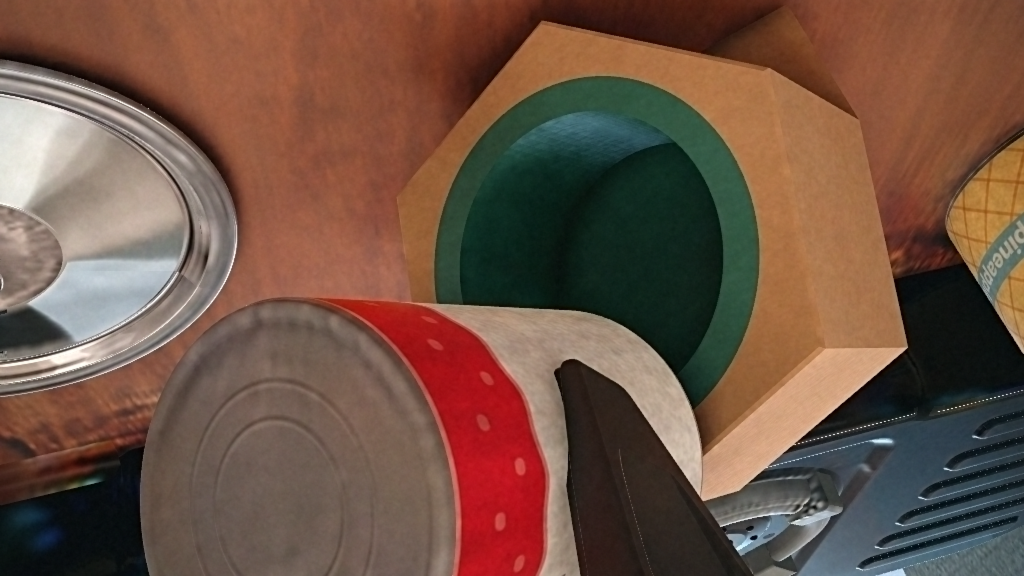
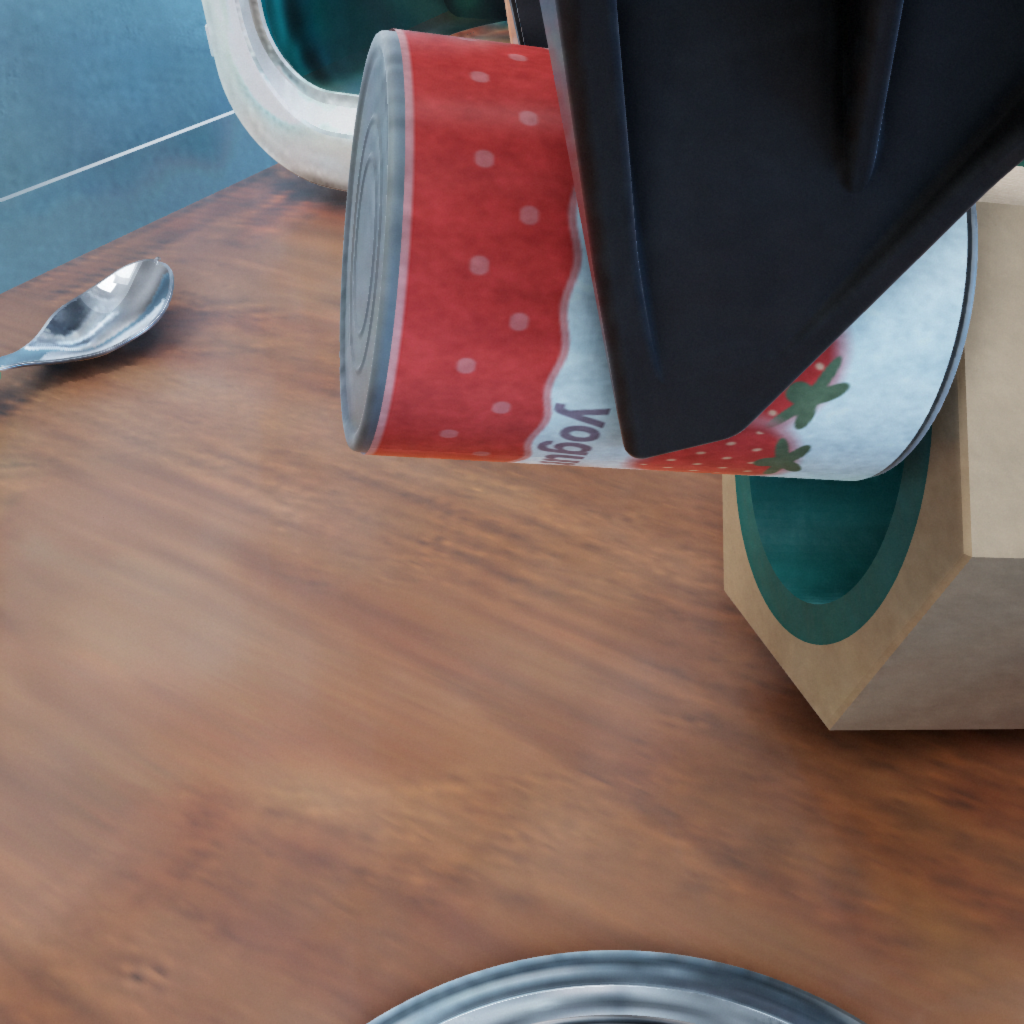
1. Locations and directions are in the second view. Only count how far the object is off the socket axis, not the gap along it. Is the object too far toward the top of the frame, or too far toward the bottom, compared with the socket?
Too far toward the top
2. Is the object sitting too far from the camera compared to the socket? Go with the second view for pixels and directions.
No
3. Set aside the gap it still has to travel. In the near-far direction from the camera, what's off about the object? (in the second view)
It's too near the camera.
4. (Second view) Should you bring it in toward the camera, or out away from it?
Out away from it
